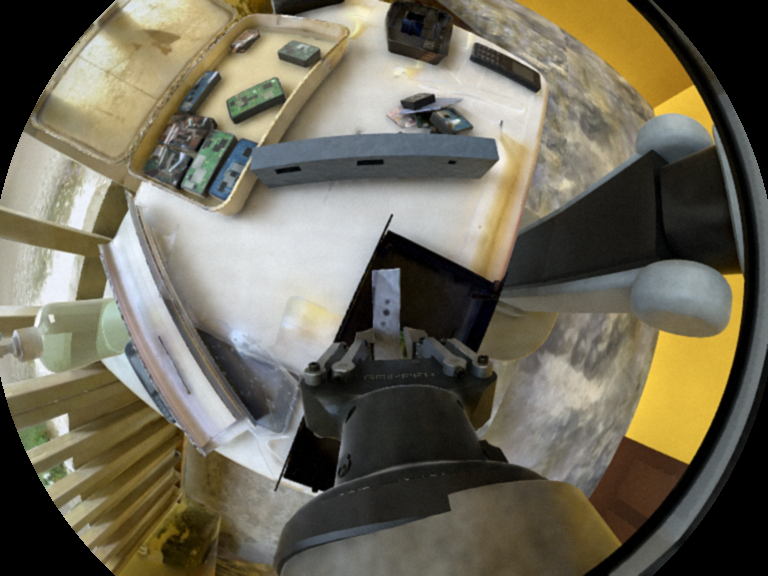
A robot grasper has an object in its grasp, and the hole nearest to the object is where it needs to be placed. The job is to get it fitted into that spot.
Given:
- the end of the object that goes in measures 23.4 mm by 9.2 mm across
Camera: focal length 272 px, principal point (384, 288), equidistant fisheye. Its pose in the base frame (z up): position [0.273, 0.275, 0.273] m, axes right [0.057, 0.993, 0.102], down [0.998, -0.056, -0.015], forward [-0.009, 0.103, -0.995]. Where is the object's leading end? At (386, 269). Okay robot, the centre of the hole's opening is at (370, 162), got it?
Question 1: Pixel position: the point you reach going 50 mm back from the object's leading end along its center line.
(388, 328)

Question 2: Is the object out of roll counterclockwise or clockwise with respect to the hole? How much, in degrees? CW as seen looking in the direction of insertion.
0 deg

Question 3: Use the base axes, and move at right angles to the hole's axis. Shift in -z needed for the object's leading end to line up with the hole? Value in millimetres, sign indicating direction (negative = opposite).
+7

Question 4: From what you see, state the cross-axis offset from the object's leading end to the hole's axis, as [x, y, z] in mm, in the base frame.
[0.0, -7.9, -6.9]

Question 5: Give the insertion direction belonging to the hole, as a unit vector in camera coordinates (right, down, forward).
[-0.06, -1.00, 0.01]

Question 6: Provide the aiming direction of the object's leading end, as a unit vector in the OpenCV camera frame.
[-0.04, -0.99, -0.09]

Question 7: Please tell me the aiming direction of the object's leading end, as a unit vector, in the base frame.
[-0.99, 0.01, 0.10]

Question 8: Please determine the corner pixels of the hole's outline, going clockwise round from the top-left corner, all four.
(356, 160), (384, 159), (383, 164), (356, 165)

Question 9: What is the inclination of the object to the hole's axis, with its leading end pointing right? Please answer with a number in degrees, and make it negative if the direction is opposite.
+1

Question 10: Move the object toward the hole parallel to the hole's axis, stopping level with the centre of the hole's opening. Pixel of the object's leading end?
(379, 158)

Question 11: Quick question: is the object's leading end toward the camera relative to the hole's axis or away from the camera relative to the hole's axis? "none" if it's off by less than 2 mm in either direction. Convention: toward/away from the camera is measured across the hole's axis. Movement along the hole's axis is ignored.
Toward

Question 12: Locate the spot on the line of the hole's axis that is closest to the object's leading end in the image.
(375, 270)
